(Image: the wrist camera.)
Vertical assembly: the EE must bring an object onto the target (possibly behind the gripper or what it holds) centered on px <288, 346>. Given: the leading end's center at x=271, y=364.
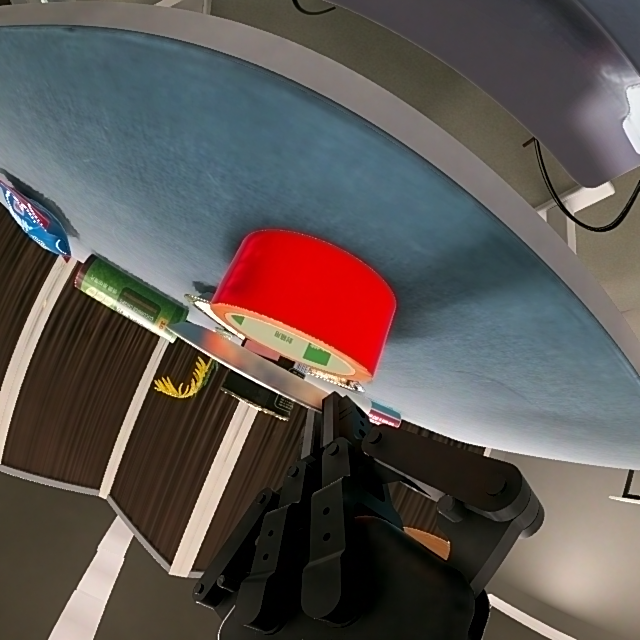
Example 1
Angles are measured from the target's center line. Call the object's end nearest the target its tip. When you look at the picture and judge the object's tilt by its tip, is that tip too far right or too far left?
The tip is too far right.

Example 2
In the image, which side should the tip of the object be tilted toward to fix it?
Left

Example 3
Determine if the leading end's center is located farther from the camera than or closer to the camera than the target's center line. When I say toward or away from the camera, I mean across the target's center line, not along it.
Farther

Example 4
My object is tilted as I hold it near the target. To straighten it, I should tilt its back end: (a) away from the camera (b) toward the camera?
b

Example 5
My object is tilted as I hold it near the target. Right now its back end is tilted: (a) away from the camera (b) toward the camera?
a

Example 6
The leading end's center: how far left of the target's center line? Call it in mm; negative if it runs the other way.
5.1

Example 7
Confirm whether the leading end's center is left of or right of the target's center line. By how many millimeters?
Left, 5.1 mm

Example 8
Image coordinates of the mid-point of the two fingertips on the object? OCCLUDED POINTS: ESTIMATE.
x=334, y=419

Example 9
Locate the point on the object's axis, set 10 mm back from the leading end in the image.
x=264, y=378

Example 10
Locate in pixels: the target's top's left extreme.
x=209, y=309

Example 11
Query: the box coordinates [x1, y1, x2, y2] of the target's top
[209, 303, 372, 381]

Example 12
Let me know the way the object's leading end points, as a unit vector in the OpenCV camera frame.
[0.45, -0.86, 0.22]

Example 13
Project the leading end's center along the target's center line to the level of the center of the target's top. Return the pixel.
x=278, y=349

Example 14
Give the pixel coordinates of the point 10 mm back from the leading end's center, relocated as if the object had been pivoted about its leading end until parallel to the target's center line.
x=265, y=378
